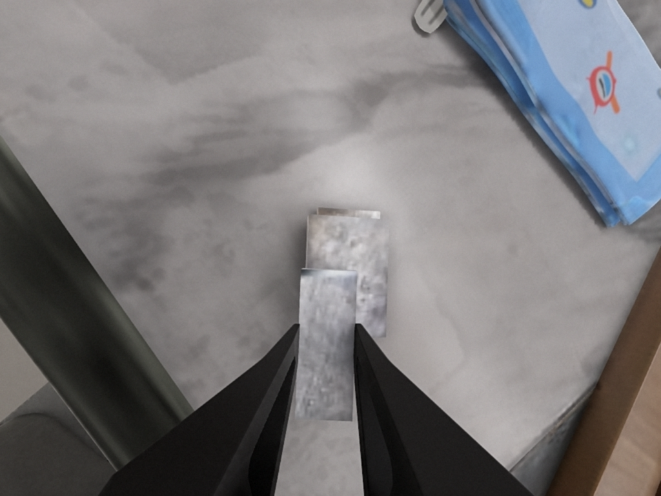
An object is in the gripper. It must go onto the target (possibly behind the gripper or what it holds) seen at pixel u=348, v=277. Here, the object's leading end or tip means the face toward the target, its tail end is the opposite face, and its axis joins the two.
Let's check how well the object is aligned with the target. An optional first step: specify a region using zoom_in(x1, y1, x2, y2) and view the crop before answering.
zoom_in(140, 126, 510, 496)
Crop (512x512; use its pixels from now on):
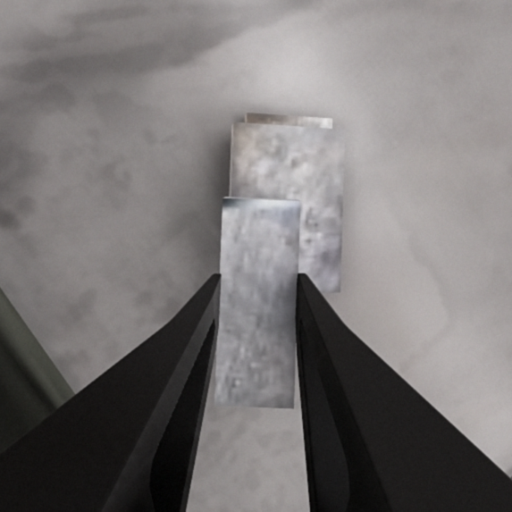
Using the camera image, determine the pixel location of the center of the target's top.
(288, 209)
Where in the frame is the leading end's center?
(258, 293)
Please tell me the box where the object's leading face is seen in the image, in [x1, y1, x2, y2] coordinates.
[218, 196, 298, 392]
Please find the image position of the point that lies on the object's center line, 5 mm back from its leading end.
(258, 298)
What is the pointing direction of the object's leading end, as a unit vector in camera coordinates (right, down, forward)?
[0.01, 0.03, 1.00]
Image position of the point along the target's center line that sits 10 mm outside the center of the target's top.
(295, 212)
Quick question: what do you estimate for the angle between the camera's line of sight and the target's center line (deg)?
16.5 degrees
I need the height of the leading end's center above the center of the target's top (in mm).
10.7 mm
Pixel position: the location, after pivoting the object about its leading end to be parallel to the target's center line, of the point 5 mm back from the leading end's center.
(260, 298)
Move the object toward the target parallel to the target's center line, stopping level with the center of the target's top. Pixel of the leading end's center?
(254, 283)
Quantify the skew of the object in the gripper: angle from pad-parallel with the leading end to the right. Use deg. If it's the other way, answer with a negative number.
0.0
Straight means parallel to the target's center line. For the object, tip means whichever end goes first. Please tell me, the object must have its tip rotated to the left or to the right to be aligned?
To the left.
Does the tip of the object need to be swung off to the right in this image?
No.
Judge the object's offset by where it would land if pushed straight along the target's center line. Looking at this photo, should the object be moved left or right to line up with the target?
It should be moved right.
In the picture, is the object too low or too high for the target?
It's too low in the picture.
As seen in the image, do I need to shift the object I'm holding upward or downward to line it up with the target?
upward
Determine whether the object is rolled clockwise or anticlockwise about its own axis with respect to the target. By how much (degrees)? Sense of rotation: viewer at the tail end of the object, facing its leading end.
Clockwise, 0.2 degrees
